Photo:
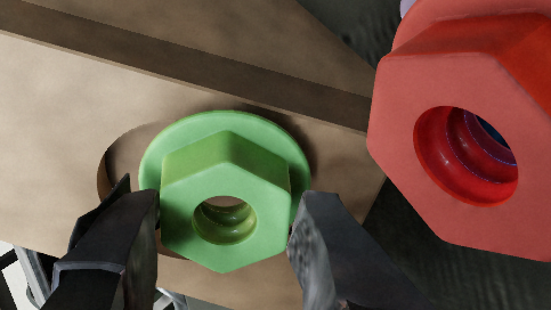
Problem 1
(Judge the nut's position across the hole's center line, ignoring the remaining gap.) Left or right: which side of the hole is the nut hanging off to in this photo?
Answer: right
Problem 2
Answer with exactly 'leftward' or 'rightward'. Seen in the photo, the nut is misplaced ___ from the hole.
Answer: rightward
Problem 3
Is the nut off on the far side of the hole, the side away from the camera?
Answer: No
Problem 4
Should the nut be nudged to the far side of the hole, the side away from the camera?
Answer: Yes
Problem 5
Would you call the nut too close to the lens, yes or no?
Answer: Yes
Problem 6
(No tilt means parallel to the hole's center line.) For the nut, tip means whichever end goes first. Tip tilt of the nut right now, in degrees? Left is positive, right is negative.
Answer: +6°
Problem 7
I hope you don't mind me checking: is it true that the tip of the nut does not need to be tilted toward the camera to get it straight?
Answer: No
